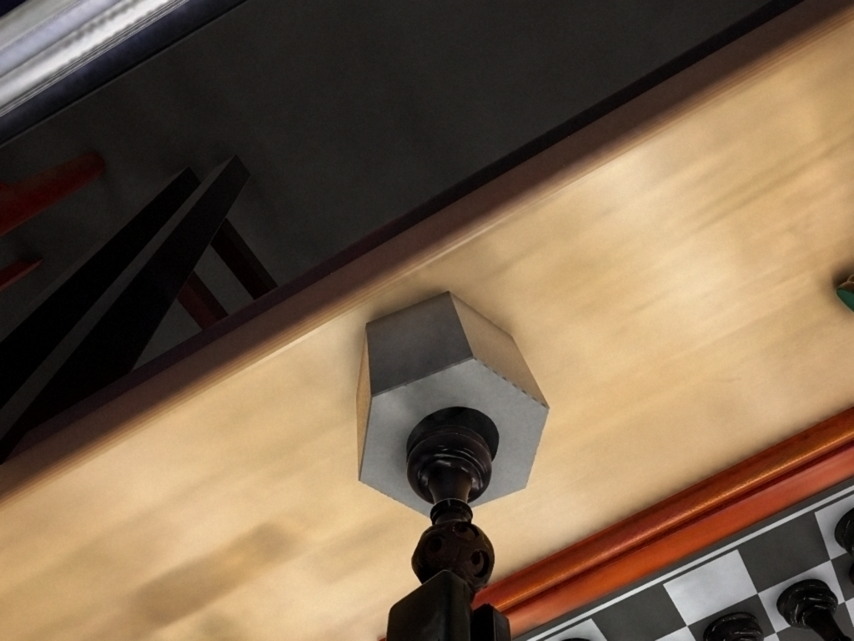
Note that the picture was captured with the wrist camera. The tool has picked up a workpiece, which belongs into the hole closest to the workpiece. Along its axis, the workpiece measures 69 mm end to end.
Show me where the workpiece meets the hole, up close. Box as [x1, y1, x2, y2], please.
[310, 350, 550, 590]
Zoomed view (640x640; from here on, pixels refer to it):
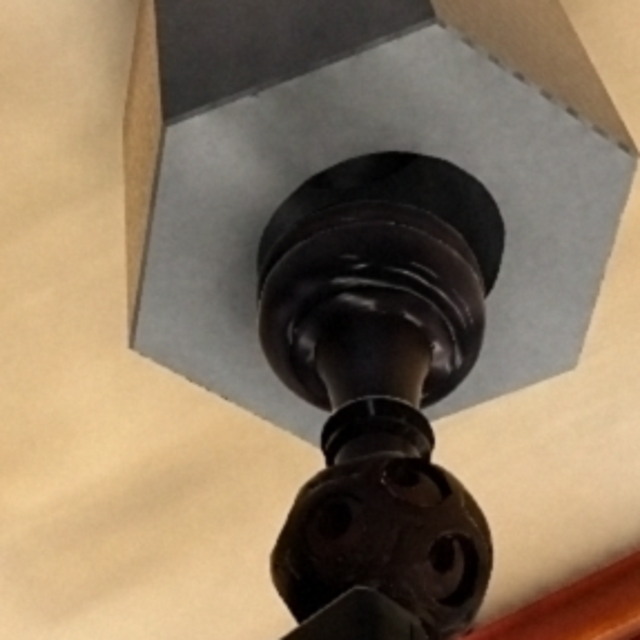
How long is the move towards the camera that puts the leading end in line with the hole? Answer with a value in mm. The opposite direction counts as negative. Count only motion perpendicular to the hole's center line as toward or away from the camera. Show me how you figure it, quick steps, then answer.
Leading end at (370, 286), hole at (383, 256)
Gap along the axis ≈ 1.9 mm
Pushed straight in, it lands at (367, 277)
Its miss has a component of 16.7 px further from the camera
Scale that way ≈ 6.21 px/mm
Offset = 16.7 / 6.21 = 2.7 mm
Answer: 2.7
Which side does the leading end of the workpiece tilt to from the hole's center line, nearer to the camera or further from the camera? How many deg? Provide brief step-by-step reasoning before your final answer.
Leading end at (370, 286)
30 mm back along its center line: (376, 464)
If it were straight, that would be at (412, 465)
The difference has a component of 7.8 px nearer to the camera
At about 6.68 px/mm, that's 7.8 / 6.68 = 1.2 mm
Its tail end leans asin(1.2 / 30) = 2° that way, so its leading end points further from the camera
Answer: Further, 2°
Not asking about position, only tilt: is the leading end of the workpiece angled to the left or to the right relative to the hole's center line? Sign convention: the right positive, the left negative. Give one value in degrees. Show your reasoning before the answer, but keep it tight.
Leading end at (370, 286)
30 mm back along its center line: (376, 464)
If it were straight, that would be at (412, 465)
The difference has a component of 34.7 px to the left
At about 9.22 px/mm, that's 34.7 / 9.22 = 3.8 mm
Its tail end leans asin(3.8 / 30) = 7° that way, so its leading end points to the right
Answer: 7
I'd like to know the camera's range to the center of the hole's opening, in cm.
20.5 cm
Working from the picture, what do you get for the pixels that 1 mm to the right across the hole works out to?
8.0
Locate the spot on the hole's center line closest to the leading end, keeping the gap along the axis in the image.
(385, 265)
